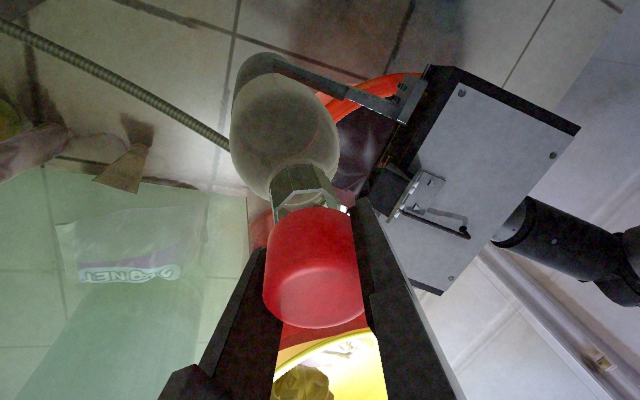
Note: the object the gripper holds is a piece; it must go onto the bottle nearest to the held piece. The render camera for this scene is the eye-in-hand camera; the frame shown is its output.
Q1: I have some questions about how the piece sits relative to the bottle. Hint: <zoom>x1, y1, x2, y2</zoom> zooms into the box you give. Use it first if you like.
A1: <zoom>190, 160, 380, 350</zoom>
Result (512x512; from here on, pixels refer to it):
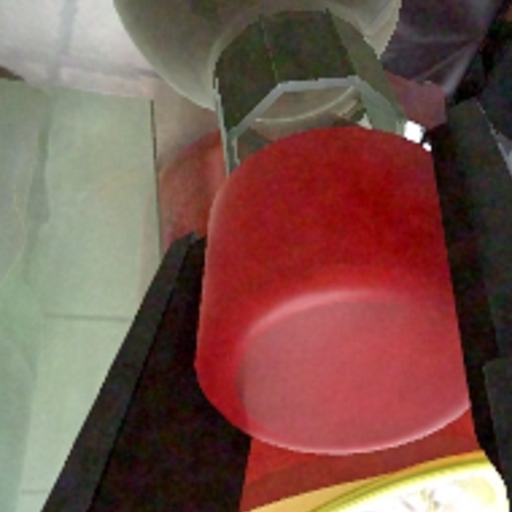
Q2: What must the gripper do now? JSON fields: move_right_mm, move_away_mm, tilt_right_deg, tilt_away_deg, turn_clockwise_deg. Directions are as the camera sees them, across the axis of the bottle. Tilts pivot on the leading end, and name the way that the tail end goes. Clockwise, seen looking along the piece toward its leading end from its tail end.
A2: {"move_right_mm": 0.0, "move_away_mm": -1.5, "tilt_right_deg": 9, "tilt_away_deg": -1, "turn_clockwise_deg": 0}
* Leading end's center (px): [338, 218]
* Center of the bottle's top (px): [318, 156]
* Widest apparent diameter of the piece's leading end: 246 px
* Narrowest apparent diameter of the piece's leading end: 179 px
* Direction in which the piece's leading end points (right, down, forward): [-0.08, -0.58, 0.81]
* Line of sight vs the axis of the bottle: 38 degrees
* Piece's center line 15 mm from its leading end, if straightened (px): [366, 308]
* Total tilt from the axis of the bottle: 9 degrees
